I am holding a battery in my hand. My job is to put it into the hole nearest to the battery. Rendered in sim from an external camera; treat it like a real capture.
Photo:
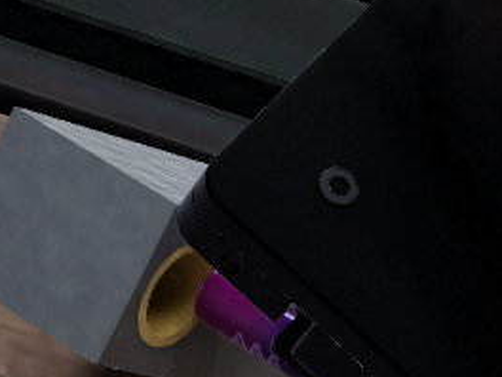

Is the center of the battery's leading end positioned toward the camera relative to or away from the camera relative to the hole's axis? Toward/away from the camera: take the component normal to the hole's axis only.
away

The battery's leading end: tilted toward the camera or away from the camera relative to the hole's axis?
toward

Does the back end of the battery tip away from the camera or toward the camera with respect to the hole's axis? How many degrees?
away, 11°
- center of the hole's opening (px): [179, 294]
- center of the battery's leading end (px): [212, 286]
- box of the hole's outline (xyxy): [146, 251, 212, 336]
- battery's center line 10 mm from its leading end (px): [268, 321]
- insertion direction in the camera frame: [-0.68, -0.46, 0.57]
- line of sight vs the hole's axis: 58°
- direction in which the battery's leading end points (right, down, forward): [-0.76, -0.51, 0.40]
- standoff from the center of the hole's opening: 0.9 mm
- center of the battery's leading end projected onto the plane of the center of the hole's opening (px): [208, 284]
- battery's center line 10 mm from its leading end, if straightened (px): [263, 318]
